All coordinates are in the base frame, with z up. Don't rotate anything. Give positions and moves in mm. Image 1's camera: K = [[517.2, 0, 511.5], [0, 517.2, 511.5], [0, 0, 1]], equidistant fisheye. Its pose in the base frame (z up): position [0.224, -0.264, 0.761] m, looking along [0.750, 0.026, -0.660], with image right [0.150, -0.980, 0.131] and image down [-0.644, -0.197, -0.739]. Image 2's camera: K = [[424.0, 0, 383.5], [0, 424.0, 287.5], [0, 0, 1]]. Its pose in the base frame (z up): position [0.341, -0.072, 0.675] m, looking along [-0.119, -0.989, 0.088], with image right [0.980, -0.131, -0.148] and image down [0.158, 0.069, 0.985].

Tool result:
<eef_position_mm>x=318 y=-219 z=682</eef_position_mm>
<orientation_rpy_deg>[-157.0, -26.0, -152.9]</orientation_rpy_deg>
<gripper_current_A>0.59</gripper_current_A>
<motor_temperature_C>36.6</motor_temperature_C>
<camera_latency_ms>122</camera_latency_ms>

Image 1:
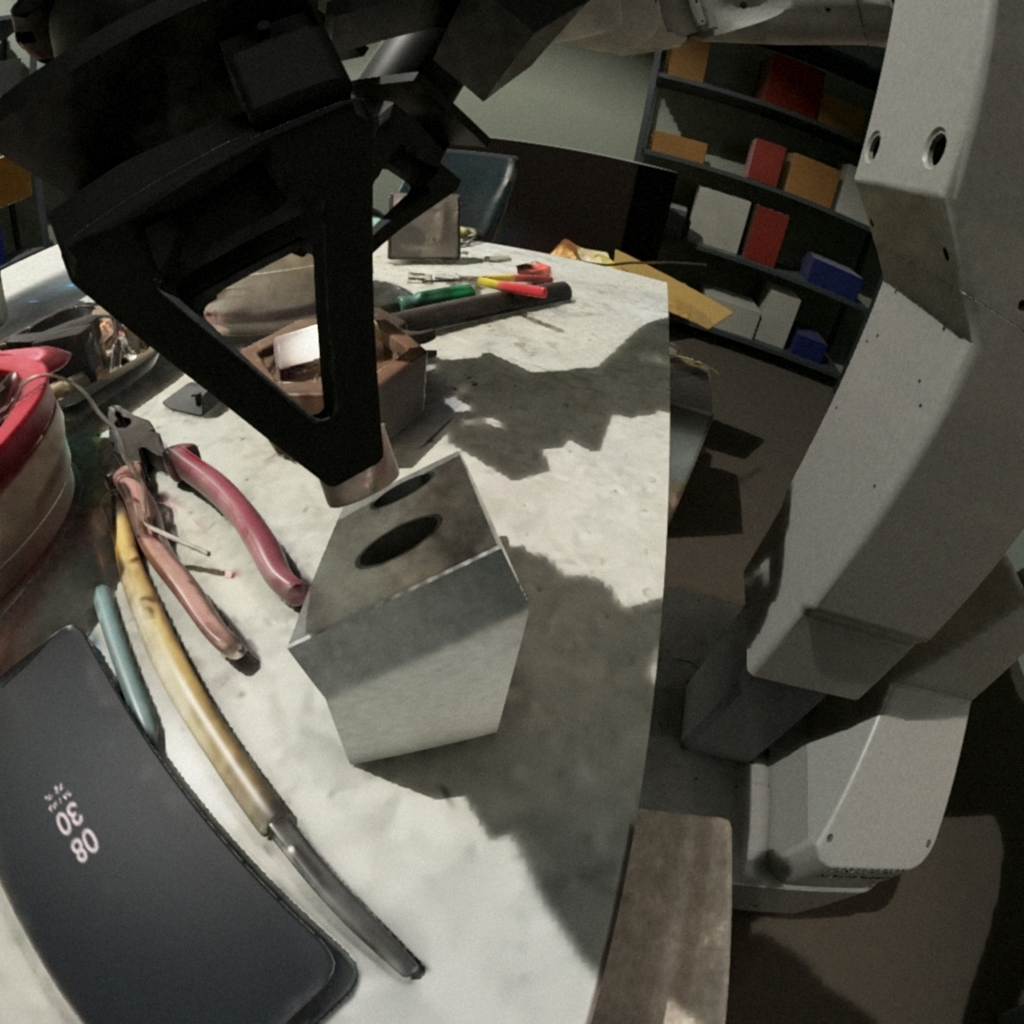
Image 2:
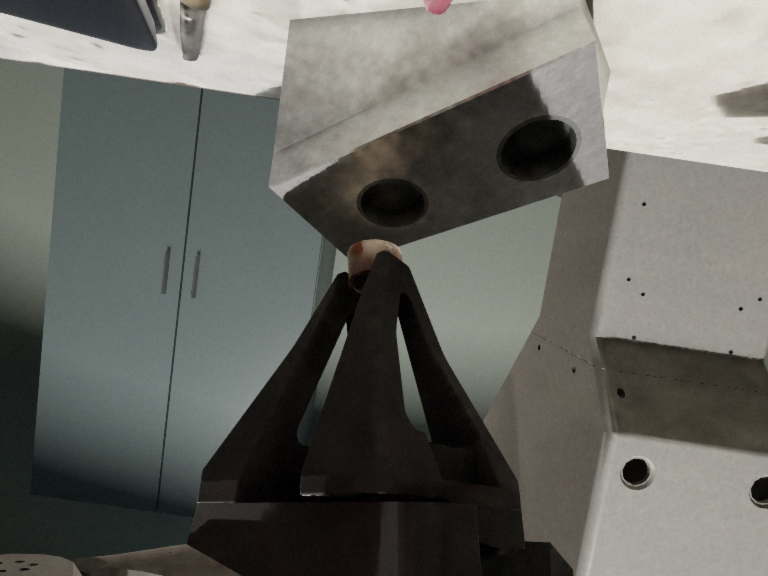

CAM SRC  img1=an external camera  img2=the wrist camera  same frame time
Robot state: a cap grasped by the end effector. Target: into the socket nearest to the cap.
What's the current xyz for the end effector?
x=318 y=-219 z=682
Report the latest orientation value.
[-157.0, -26.0, -152.9]
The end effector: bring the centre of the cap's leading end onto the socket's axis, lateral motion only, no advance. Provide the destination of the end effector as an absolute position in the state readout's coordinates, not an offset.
x=325 y=-216 z=678
